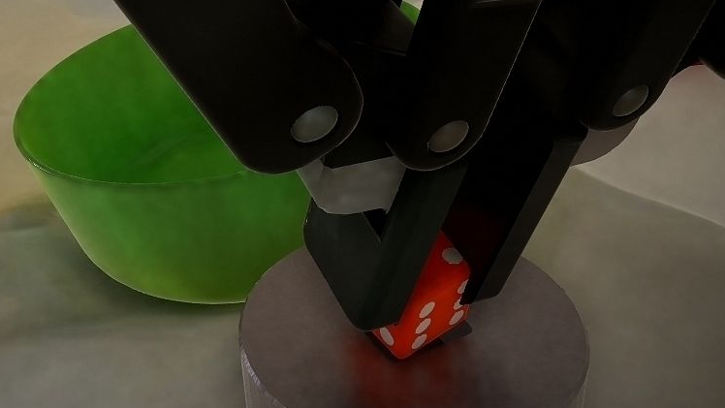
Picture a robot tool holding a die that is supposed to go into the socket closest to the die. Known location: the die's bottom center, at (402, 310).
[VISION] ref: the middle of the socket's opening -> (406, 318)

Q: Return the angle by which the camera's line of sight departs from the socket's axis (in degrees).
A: 50
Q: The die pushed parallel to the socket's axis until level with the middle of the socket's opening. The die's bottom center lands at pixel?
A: (402, 321)
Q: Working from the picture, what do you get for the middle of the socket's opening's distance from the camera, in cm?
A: 14.7 cm
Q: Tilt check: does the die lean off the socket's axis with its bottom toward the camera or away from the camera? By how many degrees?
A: 13 deg away
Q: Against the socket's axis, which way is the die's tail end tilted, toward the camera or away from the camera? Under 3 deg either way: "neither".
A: toward
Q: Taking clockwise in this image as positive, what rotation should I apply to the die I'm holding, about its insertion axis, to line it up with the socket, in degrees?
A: +10°
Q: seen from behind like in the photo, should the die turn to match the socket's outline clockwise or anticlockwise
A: clockwise
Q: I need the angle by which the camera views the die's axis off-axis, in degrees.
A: 38
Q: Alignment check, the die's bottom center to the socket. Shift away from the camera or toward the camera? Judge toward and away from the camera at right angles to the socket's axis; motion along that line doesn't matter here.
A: away
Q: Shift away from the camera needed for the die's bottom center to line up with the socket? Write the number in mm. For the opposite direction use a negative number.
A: 0.7
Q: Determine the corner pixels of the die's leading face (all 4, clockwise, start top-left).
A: (338, 300), (404, 261), (467, 320), (399, 365)
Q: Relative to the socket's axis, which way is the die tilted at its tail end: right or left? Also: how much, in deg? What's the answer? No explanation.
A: 7 deg right
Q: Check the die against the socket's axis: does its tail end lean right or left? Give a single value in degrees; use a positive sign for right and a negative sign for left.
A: 7
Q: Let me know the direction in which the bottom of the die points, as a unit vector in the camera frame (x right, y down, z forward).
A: [0.01, 0.75, 0.66]
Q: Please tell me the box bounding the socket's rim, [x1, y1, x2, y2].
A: [341, 277, 476, 364]
